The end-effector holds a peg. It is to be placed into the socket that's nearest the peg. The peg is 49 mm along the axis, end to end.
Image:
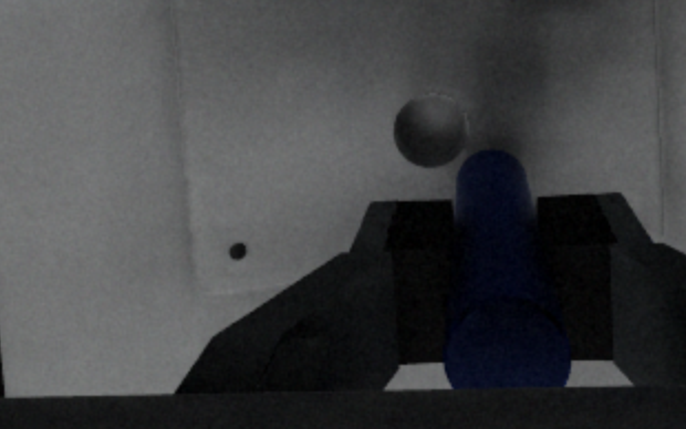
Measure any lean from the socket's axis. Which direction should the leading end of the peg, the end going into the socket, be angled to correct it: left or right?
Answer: left

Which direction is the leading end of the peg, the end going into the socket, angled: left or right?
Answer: right

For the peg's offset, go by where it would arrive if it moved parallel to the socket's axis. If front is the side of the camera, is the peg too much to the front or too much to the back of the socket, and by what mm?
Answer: Too much to the back, 14 mm.
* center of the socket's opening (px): [431, 130]
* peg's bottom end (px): [491, 183]
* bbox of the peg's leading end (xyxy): [456, 148, 527, 217]
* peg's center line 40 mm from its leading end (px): [502, 308]
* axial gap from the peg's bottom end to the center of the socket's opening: 4 mm
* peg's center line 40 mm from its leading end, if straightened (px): [539, 304]
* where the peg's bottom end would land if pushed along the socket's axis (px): [489, 175]
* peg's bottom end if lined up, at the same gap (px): [432, 136]
